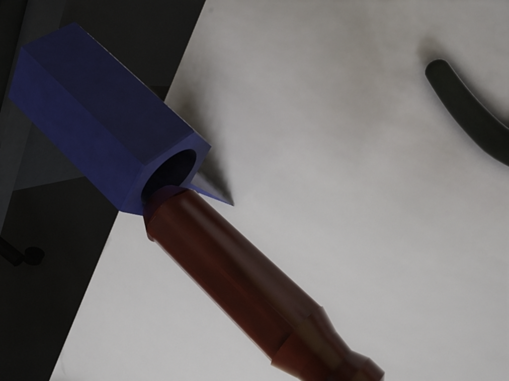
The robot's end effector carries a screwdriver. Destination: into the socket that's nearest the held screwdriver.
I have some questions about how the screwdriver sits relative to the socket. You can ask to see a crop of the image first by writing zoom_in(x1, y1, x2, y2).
zoom_in(40, 80, 320, 360)
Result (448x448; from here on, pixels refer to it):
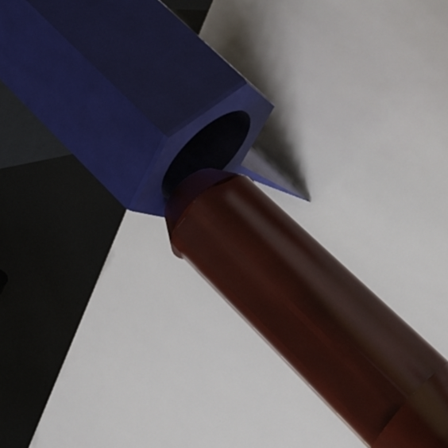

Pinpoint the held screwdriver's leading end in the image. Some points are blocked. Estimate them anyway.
[189, 192]

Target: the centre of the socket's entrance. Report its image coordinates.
[207, 155]

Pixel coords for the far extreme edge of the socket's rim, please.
[221, 171]

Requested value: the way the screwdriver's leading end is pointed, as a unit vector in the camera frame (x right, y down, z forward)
[-0.70, -0.59, 0.40]

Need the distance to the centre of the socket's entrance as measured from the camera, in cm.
10.3 cm

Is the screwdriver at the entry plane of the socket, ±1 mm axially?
yes

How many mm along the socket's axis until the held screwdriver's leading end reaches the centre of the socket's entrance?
1.0 mm

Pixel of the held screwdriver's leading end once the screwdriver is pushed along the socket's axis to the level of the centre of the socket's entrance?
[184, 187]

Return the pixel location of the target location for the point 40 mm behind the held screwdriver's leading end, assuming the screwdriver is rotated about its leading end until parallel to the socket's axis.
[395, 395]

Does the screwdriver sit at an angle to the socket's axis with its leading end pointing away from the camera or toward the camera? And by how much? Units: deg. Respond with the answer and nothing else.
away, 11°

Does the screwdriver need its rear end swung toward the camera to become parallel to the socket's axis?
no

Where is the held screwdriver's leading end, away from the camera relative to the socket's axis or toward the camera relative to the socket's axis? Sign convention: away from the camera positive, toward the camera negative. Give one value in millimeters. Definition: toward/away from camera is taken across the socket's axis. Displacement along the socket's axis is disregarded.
2.6

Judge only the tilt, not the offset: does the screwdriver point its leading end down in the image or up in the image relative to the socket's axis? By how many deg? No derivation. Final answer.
down, 1°

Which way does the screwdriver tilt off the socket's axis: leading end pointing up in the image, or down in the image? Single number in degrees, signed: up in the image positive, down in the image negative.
-1
